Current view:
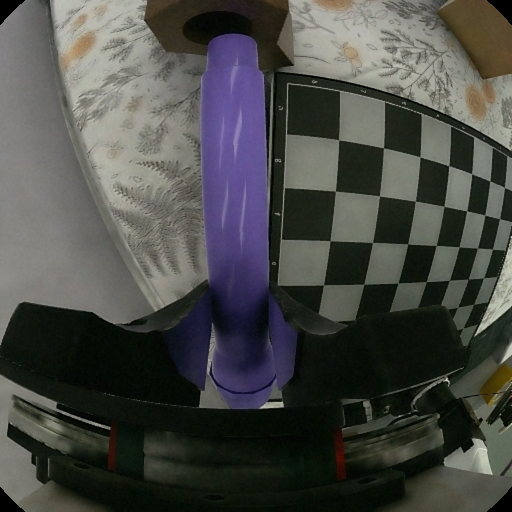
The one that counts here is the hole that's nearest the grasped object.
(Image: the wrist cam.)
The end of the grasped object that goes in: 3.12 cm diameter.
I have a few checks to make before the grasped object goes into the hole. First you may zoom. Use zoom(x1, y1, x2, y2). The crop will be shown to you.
zoom(80, 0, 360, 280)
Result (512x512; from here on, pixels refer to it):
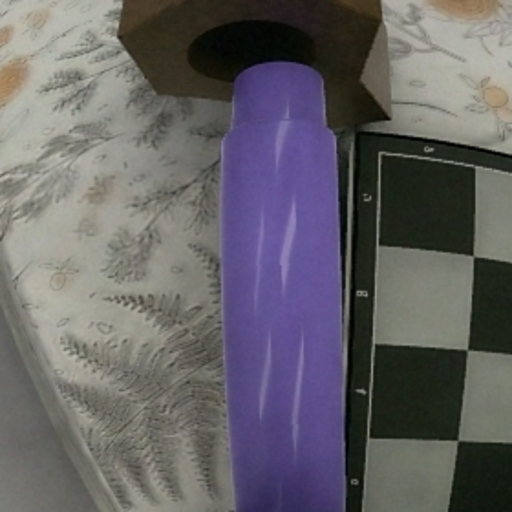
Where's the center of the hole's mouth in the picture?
(252, 55)
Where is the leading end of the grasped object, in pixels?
(278, 80)
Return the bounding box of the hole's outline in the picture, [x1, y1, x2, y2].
[186, 20, 317, 83]
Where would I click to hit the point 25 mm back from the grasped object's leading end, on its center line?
(278, 154)
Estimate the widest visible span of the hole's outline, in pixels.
131
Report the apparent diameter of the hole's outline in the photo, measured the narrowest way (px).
63
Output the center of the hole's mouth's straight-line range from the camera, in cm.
13.6 cm
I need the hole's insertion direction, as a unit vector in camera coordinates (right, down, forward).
[-0.02, -0.93, -0.36]
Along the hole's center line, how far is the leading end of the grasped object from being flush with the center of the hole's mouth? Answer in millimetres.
5.9 mm
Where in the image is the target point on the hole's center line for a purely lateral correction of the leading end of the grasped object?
(251, 71)
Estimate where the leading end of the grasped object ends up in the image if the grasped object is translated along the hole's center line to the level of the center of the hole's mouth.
(278, 65)
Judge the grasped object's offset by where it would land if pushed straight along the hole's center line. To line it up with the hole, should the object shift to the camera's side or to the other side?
the camera's side
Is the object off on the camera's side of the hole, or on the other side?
the other side
